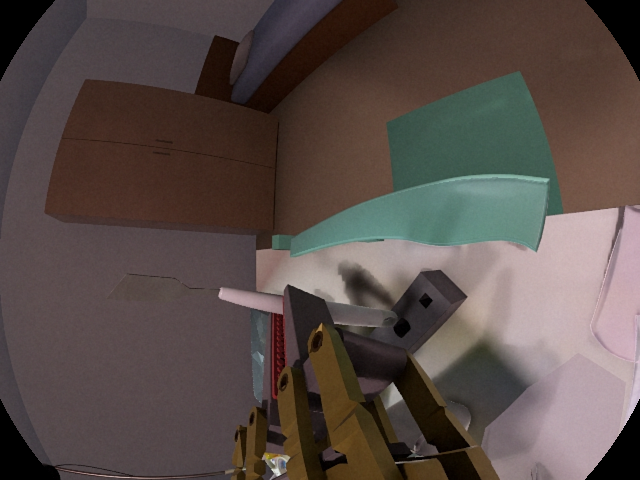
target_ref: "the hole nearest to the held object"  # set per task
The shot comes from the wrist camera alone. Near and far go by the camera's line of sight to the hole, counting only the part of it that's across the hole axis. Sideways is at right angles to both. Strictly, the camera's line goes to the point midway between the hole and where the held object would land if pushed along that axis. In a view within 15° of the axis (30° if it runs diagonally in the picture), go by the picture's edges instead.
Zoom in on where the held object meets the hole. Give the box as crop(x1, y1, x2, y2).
crop(330, 280, 430, 380)
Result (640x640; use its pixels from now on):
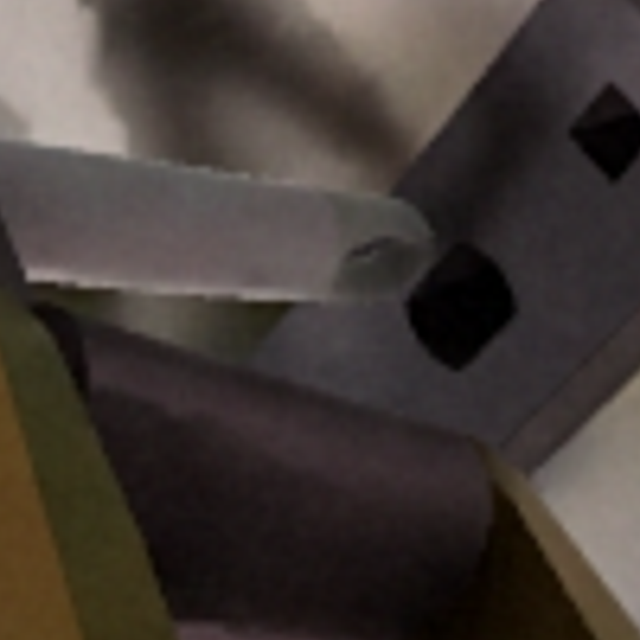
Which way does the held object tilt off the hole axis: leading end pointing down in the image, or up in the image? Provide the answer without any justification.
Down
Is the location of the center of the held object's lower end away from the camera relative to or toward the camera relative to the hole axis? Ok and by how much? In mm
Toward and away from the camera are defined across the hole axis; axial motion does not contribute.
Away, 1.1 mm
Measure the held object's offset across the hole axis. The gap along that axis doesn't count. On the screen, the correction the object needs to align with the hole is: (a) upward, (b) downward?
(b) downward
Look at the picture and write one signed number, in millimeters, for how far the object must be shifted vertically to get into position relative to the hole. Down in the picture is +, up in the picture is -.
+8.5 mm
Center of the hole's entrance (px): [459, 307]
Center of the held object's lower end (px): [416, 253]
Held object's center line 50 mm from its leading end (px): [136, 226]
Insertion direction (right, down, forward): [0.79, 0.06, 0.61]
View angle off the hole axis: 35.8 degrees
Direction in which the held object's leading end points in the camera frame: [0.79, 0.28, 0.55]
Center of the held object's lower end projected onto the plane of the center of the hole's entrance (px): [432, 248]
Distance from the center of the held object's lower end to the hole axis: 8.5 mm
